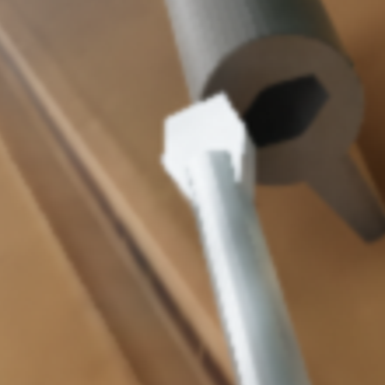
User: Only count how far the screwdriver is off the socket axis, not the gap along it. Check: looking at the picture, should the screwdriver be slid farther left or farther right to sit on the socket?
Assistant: Farther right

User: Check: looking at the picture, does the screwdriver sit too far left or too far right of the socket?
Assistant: Too far left

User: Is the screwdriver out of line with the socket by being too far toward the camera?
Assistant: Yes

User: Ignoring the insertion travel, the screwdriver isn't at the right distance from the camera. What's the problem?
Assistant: It's too close to the camera.

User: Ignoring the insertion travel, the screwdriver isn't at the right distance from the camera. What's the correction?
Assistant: Move it farther from the camera.
